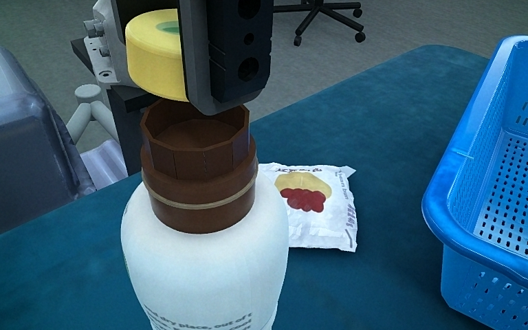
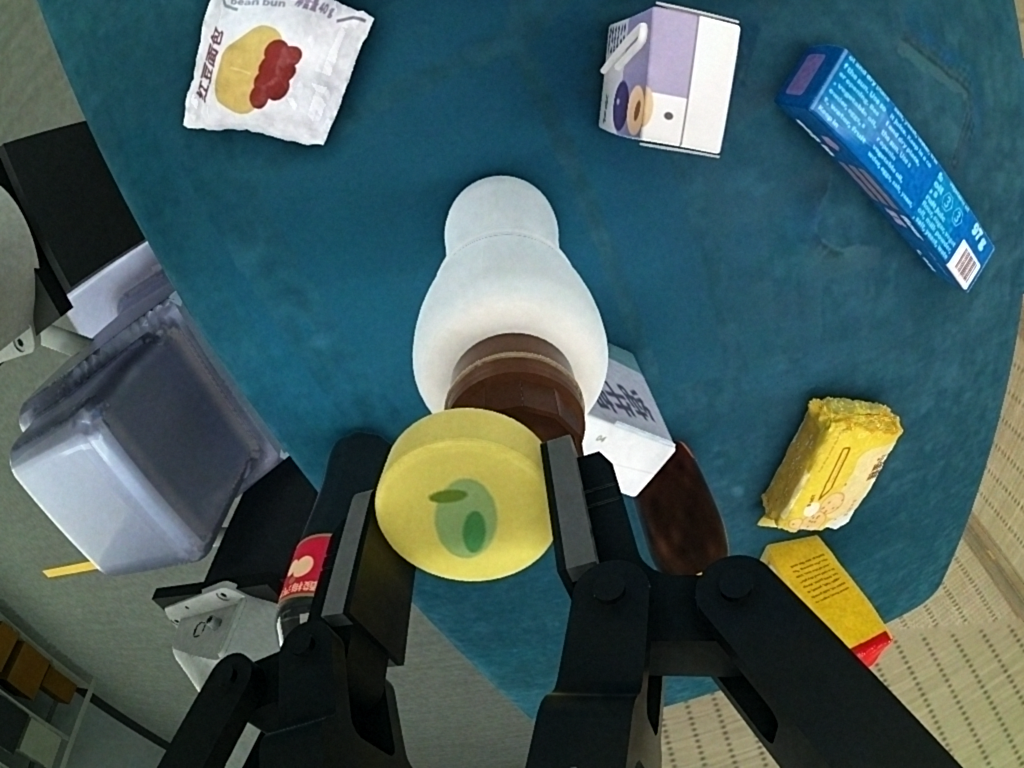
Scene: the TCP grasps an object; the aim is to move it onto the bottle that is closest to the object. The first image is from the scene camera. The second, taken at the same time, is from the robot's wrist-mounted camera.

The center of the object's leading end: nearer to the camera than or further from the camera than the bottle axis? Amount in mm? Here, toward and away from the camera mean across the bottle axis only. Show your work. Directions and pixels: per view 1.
View 1: leading end at (193, 73), bottle at (196, 117)
View 2: leading end at (470, 480), bottle at (517, 461)
Let g be the gap along the axis, d the offset away from view 1's camera, and s the offset to the right in view 1
s ≈ 0.5 mm
In view 1 it looks 14.0 mm out along the axis: 0.83 g + 0.56 d = 14.0
In view 2 it looks -11.4 mm across the axis (right is positive): -0.98 d + 0.2 s = -11.4
Solving: g = 9.0 mm, d = 11.7 mm
Final answer: 11.7 mm further
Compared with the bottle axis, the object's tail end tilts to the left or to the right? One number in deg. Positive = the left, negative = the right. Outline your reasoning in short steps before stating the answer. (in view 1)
Leading end at (193, 73)
10 mm back along its center line: (194, 43)
If it were straight, that would be at (190, 44)
The difference has a component of 3.5 px to the right
At about 3.27 px/mm, that's 3.5 / 3.27 = 1.1 mm
Its tail end leans asin(1.1 / 10) = 6° that way, so its leading end points to the left
Final answer: -6
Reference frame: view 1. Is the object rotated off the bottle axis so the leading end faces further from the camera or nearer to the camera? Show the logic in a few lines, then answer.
Leading end at (193, 73)
10 mm back along its center line: (194, 43)
If it were straight, that would be at (190, 44)
The difference has a component of 0.8 px further from the camera
At about 1.42 px/mm, that's 0.8 / 1.42 = 0.6 mm
Its tail end leans asin(0.6 / 10) = 3° that way, so its leading end points nearer to the camera
Final answer: Nearer
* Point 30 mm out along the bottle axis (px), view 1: (186, 25)
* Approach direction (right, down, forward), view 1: [-0.02, 0.75, 0.66]
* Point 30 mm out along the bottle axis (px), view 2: (524, 553)
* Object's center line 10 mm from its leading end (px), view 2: (467, 506)
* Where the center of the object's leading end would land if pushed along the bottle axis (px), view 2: (471, 455)
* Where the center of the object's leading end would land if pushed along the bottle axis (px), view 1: (195, 97)
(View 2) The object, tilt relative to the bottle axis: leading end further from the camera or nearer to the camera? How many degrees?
6° further
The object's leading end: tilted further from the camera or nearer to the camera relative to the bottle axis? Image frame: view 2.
Further
